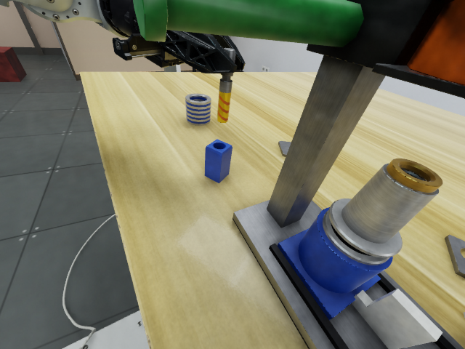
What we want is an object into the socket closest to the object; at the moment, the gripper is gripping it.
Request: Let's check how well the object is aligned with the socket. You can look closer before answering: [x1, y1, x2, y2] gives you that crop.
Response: [180, 70, 290, 180]
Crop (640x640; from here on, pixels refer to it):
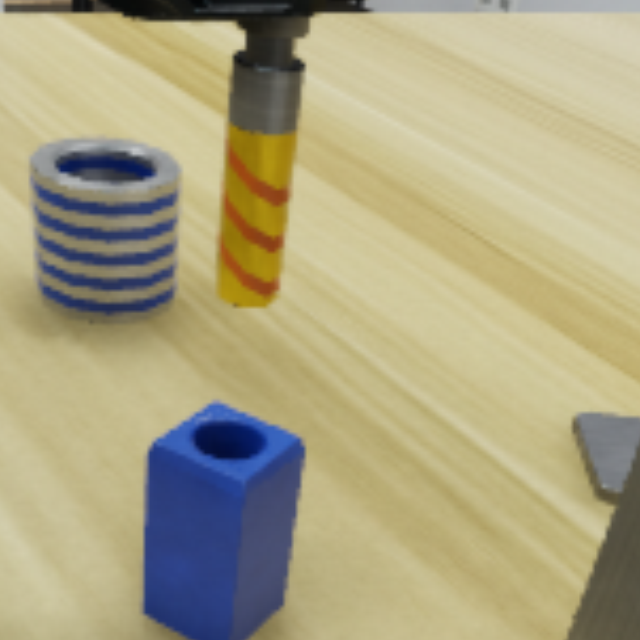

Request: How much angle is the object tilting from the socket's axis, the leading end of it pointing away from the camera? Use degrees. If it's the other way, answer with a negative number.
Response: 1

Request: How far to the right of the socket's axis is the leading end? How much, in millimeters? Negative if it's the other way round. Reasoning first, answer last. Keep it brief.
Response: Leading end at [246, 294], socket at [228, 438]
Gap along the axis ≈ 31.1 mm
Pushed straight in, it lands at [233, 435]
Its miss has a component of 4.8 px to the right
Scale that way ≈ 4.88 px/mm
Offset = 4.8 / 4.88 = 1.0 mm
So: 1.0
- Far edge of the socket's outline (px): [230, 419]
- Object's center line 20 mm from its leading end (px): [256, 188]
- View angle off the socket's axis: 58°
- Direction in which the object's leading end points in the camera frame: [-0.13, 0.74, 0.66]
